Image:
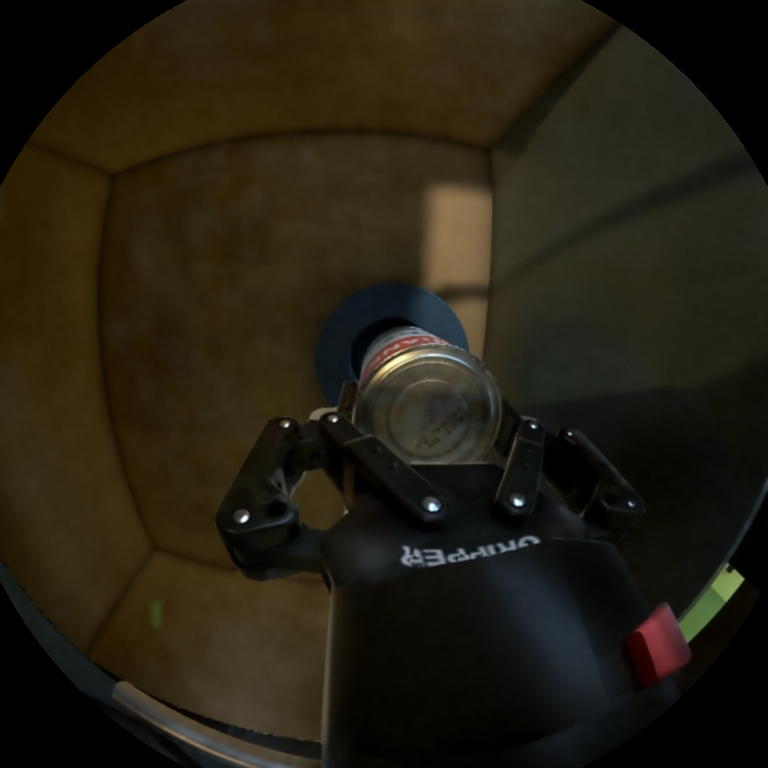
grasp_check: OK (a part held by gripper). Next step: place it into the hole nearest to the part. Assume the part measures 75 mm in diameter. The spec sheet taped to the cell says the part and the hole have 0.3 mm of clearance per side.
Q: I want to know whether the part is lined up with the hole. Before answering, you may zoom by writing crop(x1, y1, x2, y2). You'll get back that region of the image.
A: crop(290, 230, 510, 450)
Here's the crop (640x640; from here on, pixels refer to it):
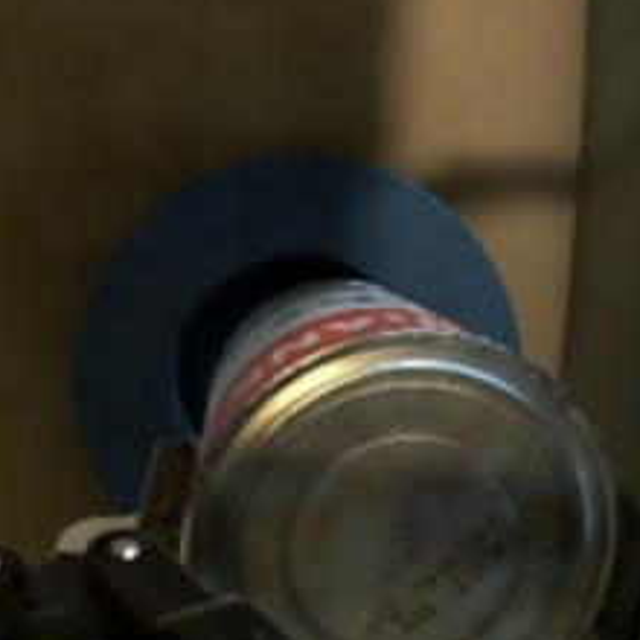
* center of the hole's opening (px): (302,385)
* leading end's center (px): (338,411)
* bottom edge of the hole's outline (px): (301,510)
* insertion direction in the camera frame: [-0.06, -0.25, 0.97]
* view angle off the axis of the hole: 11.7 degrees
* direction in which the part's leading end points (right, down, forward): [-0.03, -0.26, 0.97]
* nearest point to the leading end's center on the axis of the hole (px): (303,388)
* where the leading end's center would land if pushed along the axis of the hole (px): (337,408)

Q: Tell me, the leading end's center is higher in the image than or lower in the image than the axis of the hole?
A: lower

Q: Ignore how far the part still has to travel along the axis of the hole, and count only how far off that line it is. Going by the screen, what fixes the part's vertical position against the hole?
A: Bring it higher

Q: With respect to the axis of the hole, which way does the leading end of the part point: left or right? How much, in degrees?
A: right, 1.5 degrees

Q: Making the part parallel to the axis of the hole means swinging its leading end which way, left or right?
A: left
